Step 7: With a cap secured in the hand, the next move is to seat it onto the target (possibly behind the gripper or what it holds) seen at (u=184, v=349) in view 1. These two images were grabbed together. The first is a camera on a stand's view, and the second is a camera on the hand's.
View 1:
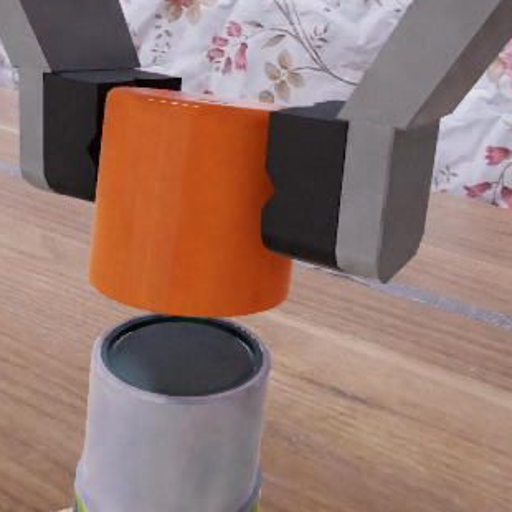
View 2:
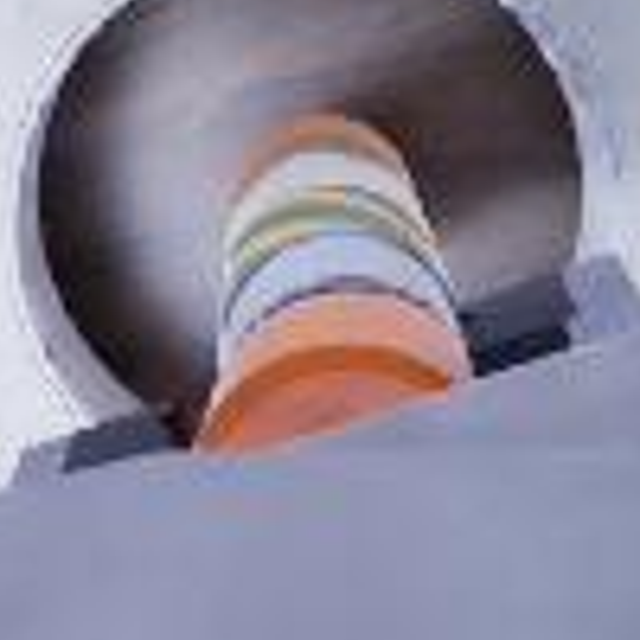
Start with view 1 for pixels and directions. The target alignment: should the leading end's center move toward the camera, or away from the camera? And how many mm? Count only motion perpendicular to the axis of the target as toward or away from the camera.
Away, 0.1 mm
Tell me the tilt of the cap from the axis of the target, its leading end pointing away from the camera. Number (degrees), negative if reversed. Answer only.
-5
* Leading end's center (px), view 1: (190,279)
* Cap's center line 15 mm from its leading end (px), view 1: (203,169)
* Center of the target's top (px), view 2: (348,398)
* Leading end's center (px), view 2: (353,432)
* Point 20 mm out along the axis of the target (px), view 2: (357,464)
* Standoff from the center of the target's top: 10.4 mm
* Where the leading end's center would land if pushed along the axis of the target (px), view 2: (348,399)
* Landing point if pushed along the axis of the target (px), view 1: (183,350)
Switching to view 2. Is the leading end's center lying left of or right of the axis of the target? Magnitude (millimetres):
0.0 mm
